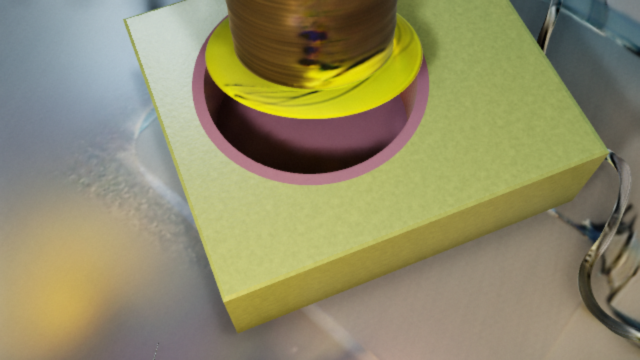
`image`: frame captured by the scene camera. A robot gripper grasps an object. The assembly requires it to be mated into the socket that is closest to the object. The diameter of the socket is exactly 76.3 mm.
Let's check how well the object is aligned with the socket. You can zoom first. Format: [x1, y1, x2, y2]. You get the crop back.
[120, 0, 480, 360]
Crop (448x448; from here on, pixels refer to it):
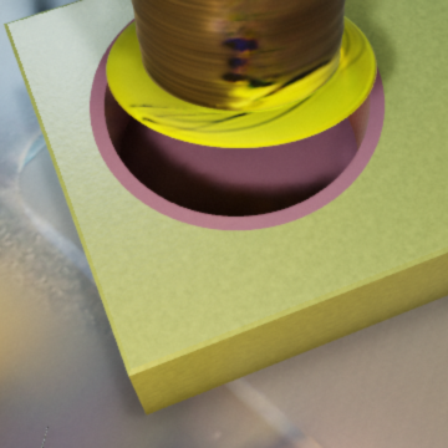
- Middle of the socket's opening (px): [237, 97]
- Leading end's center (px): [241, 63]
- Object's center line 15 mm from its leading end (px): [240, 15]
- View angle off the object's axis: 55°
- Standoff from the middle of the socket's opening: 12.6 mm
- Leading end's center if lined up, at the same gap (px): [236, 71]
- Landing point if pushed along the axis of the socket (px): [241, 89]
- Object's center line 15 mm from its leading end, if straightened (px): [240, 28]
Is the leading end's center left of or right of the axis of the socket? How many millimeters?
Right, 1.4 mm
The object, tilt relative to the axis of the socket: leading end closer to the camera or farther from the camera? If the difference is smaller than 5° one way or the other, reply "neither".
Closer
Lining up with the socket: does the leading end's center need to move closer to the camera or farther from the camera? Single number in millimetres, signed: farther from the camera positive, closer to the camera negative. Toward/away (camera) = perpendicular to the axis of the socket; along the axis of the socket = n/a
-2.8
